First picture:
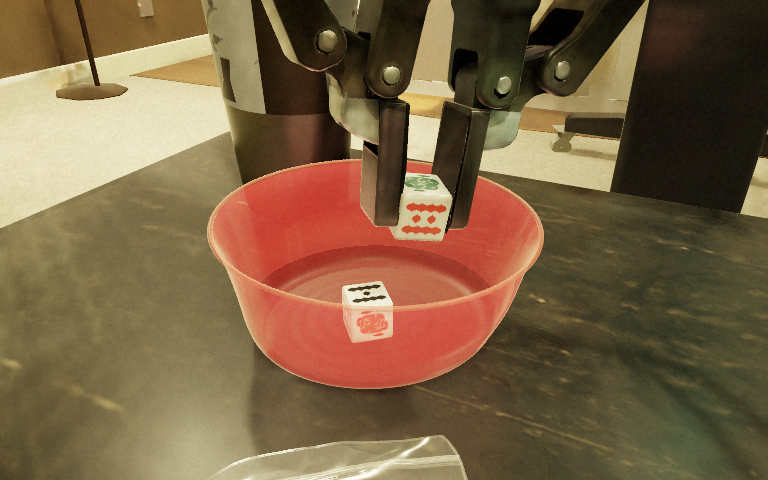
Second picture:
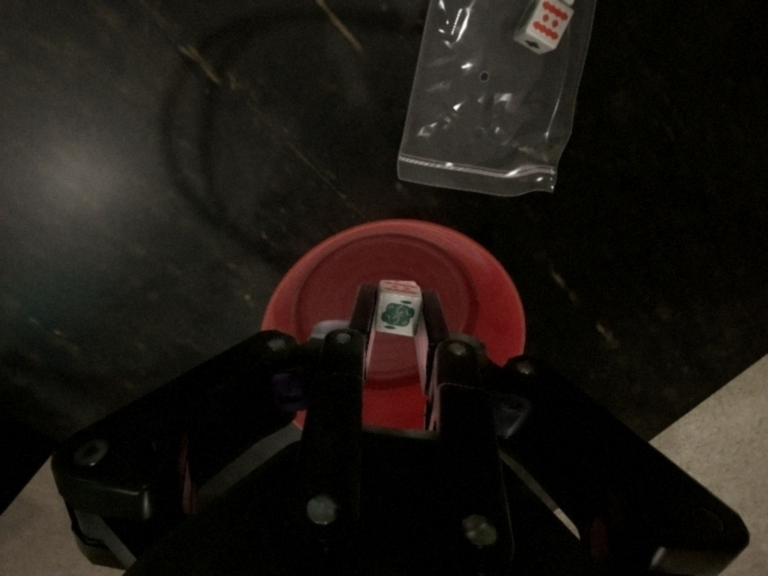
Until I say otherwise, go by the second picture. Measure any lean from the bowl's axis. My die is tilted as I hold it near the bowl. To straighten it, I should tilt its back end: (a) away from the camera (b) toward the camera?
a
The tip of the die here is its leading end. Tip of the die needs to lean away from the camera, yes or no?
No
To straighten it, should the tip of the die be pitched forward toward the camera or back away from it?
The tip should be pitched forward toward the camera.
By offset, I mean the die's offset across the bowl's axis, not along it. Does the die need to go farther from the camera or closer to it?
Farther from the camera, by 27.7 mm.
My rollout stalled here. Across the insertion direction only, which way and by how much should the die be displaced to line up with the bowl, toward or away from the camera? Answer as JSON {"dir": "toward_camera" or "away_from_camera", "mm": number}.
{"dir": "away_from_camera", "mm": 27.7}
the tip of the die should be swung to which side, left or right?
left
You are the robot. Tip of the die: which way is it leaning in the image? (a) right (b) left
a
